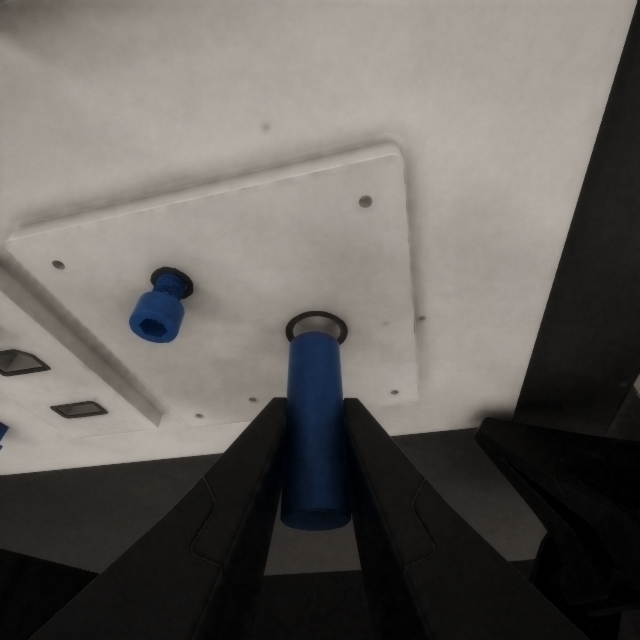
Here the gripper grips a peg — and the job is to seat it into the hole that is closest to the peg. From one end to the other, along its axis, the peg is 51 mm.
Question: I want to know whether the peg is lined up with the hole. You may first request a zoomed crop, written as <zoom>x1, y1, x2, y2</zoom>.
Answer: <zoom>140, 180, 530, 570</zoom>
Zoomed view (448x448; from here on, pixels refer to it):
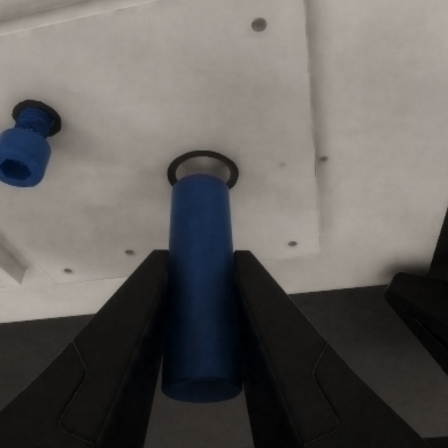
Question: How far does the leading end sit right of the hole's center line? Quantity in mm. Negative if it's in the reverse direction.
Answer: -1
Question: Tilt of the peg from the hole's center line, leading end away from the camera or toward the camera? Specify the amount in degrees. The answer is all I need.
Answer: 0°
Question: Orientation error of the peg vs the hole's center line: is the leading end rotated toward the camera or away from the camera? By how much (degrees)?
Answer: 0°
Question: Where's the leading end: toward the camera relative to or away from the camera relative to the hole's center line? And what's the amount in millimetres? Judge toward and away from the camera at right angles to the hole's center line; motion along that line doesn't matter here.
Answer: 5 mm toward
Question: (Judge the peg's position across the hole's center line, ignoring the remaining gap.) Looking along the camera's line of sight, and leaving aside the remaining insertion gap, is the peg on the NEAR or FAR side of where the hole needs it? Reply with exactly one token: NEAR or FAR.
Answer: NEAR
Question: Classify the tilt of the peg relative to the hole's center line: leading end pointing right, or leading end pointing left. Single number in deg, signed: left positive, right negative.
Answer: +1
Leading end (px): (200, 191)
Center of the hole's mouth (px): (202, 175)
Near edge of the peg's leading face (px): (200, 172)
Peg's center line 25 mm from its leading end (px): (200, 273)
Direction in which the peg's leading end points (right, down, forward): [-0.01, -0.72, 0.69]
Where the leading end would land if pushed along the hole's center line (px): (200, 163)
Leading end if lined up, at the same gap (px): (202, 203)
